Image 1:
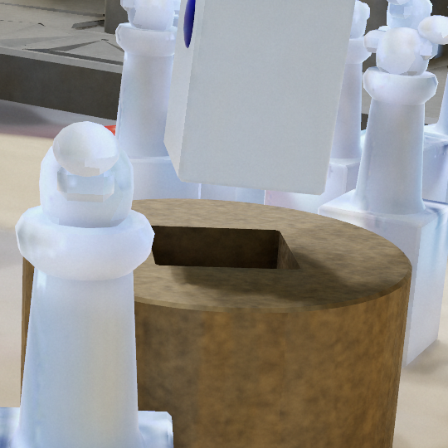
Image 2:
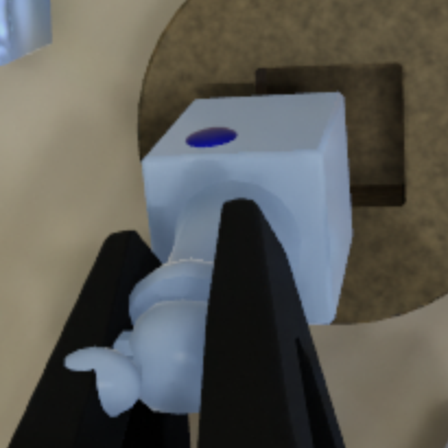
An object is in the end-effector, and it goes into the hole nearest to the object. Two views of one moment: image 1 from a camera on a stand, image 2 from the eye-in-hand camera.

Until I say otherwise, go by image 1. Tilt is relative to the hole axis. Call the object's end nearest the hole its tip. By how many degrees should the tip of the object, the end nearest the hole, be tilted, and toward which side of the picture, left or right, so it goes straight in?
4° to the right

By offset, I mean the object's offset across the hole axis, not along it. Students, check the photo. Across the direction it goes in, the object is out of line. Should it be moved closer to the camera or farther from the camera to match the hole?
Farther

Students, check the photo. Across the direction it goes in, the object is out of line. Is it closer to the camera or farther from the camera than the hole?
Closer

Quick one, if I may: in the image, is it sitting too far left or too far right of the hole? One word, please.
right

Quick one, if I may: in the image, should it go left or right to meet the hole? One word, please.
left
